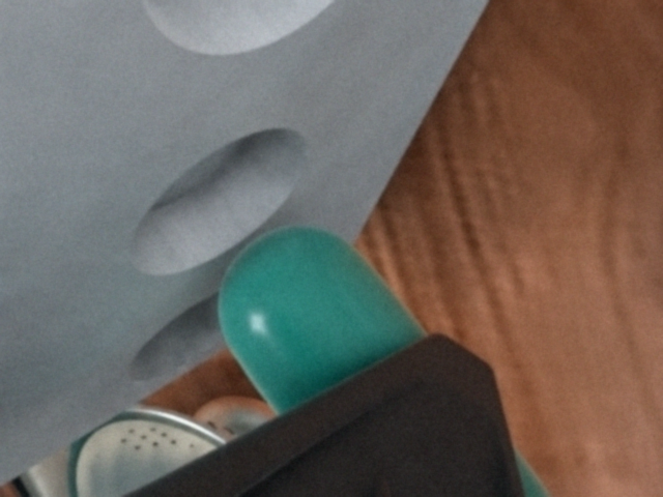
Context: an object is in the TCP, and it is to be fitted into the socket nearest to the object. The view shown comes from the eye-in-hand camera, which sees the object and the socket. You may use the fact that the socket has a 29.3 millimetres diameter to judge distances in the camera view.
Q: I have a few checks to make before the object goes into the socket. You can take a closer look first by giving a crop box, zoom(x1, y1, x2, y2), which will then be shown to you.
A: zoom(50, 80, 400, 430)
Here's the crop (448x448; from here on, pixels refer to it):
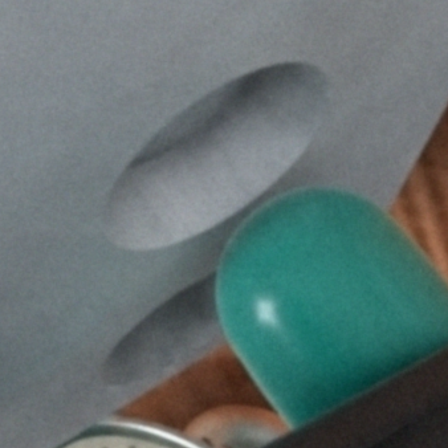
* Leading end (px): (257, 209)
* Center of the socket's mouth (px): (223, 161)
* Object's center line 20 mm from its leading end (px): (360, 341)
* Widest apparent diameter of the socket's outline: 273 px
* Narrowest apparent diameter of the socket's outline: 113 px
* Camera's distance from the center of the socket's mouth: 9.4 cm
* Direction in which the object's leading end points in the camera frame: [-0.62, -0.79, 0.01]
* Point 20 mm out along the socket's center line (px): (334, 303)
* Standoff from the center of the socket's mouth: 3 mm
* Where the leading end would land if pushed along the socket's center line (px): (243, 190)
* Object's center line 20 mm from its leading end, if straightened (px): (360, 340)

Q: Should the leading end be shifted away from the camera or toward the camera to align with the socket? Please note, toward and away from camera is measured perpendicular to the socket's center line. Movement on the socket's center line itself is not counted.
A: Toward

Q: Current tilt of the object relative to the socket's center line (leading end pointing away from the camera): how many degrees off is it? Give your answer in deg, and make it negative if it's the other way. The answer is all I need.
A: -15.1
